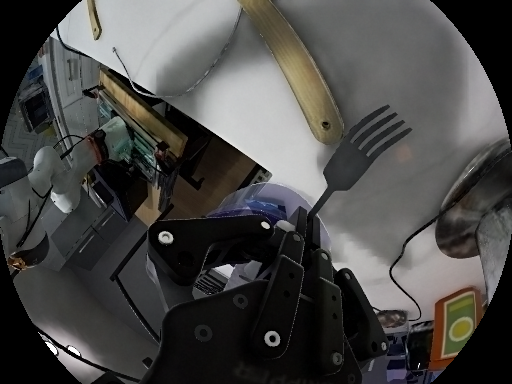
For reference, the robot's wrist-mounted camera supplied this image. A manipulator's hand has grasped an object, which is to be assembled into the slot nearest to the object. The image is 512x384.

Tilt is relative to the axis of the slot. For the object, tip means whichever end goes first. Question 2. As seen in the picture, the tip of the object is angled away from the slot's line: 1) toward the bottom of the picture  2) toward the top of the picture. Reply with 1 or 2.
1
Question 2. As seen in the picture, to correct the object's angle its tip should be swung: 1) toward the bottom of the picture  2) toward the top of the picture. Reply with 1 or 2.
2
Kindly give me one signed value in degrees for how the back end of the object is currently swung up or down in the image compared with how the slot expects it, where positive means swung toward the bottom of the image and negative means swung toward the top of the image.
-13°
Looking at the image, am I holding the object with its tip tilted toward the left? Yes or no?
Yes
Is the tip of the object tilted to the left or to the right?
The tip is tilted to the left.
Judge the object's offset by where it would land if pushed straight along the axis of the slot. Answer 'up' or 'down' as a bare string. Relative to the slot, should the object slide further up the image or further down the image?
down
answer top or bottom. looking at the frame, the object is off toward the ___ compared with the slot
top
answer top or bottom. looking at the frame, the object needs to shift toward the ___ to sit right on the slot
bottom
